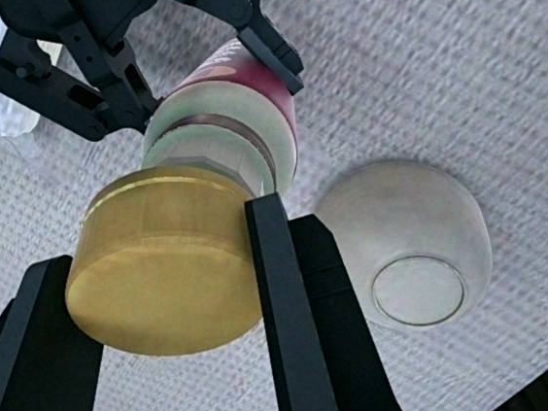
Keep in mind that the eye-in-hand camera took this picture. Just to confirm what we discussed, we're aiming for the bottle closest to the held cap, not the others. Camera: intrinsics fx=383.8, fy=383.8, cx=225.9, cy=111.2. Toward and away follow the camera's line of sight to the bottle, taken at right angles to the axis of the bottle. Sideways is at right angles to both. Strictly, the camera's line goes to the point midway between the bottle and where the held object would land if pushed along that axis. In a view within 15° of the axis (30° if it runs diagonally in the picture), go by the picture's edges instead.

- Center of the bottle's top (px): (194, 218)
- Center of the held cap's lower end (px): (174, 231)
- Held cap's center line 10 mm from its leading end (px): (172, 270)
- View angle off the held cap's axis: 51°
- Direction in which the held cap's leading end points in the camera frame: [-0.07, -0.55, 0.83]
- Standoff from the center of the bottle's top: 8.2 mm
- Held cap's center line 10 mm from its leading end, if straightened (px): (161, 261)
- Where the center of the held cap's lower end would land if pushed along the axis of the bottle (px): (183, 211)

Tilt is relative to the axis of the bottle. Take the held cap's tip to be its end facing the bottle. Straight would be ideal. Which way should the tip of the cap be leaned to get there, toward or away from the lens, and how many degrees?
Away from the lens, 10°

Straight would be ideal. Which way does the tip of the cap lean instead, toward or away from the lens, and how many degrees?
Toward the lens, 10°

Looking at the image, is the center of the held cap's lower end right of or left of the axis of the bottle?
Left

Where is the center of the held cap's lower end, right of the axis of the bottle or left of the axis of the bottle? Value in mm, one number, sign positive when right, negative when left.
-3.3

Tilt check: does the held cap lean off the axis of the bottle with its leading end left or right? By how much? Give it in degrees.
16° left

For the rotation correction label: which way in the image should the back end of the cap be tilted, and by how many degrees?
Left, 16°
